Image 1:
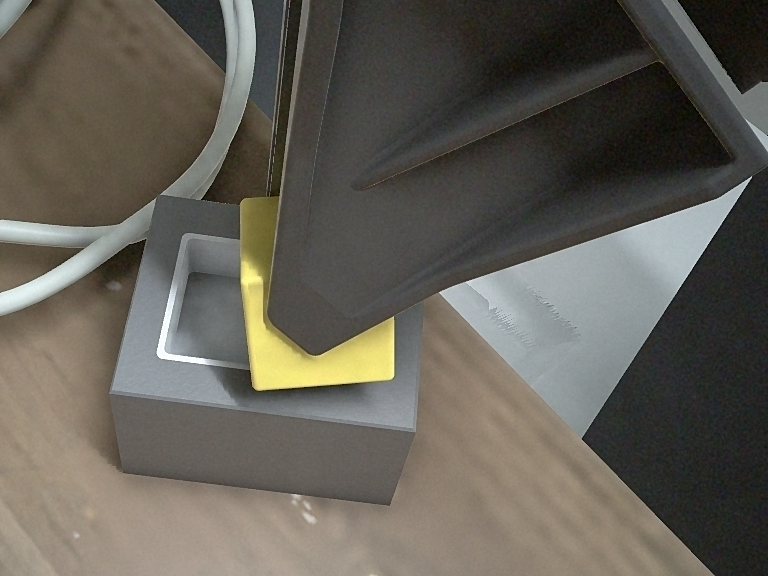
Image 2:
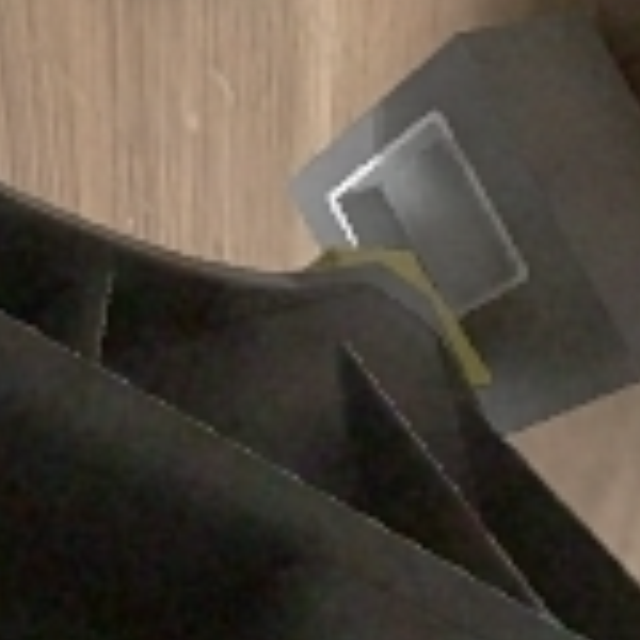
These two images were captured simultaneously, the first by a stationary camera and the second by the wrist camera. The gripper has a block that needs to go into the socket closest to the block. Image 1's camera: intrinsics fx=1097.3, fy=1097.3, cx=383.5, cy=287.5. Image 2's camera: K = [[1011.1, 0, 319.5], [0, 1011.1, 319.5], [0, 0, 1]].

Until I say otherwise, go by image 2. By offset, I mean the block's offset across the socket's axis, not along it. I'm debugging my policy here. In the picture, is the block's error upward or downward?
Downward

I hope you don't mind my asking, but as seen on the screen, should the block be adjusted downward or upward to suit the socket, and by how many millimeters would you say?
Upward, 16.3 mm

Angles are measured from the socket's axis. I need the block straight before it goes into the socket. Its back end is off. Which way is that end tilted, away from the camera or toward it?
Toward the camera.

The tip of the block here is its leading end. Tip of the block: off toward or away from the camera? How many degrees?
Away, 18°

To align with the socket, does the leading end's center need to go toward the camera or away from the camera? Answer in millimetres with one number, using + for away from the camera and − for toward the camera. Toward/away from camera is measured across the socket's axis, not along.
-9.5

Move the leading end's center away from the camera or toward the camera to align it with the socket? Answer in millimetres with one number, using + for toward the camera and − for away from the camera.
9.5

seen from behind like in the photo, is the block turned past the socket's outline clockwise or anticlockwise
anticlockwise

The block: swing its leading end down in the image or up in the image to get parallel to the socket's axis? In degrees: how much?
up, 11°
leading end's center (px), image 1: (320, 342)
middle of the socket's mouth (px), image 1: (244, 302)
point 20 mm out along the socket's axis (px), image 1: (247, 243)
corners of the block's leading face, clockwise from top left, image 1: (251, 304), (380, 295), (395, 382), (252, 394)
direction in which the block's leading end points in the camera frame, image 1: [0.01, 0.79, 0.62]
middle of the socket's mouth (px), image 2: (421, 233)
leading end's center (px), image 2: (394, 357)
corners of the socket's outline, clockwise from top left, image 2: (334, 199), (435, 117), (521, 272), (408, 337)
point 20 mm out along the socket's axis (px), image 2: (337, 266)
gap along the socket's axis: 7.6 mm
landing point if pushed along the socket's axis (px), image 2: (423, 342)
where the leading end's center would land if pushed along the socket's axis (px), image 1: (316, 361)

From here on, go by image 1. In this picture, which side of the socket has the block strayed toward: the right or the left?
It has strayed toward the right.
